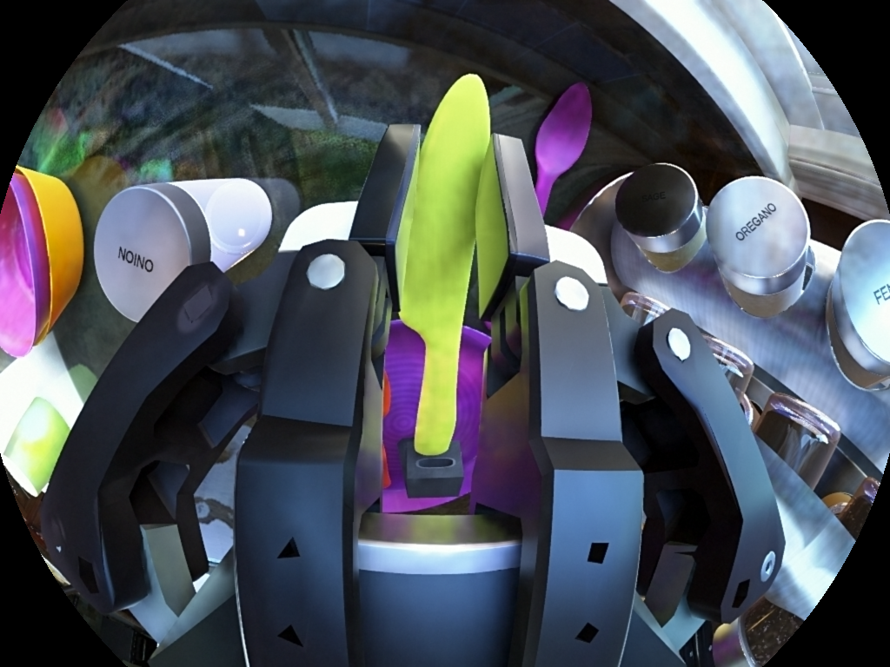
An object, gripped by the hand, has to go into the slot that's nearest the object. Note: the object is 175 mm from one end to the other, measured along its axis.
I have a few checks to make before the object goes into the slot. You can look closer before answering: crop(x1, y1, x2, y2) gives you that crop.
crop(340, 350, 480, 490)
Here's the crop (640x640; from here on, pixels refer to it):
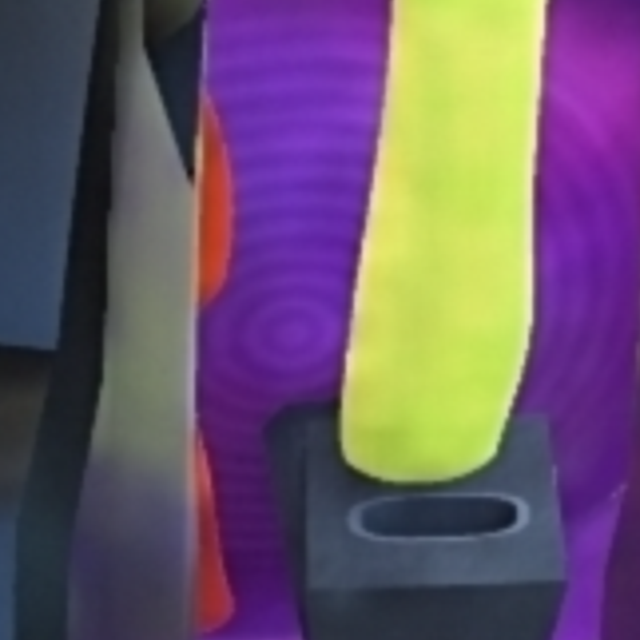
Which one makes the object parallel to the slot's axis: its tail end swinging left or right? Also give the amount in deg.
Left, 1°
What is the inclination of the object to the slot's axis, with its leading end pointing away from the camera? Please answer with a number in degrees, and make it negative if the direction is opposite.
+5
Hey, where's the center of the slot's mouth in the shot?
(439, 516)
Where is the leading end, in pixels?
(419, 474)
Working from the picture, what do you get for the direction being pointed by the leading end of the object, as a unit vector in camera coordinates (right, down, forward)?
[-0.08, 0.72, 0.69]
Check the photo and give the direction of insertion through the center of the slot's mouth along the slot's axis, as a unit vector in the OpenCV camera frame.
[-0.07, 0.78, 0.62]
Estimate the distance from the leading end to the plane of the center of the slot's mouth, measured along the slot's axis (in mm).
10 mm
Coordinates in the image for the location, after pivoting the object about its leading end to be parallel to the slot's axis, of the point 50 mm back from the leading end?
(440, 226)
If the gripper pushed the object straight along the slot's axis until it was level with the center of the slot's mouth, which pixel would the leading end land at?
(416, 512)
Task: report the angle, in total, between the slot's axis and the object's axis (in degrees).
5°
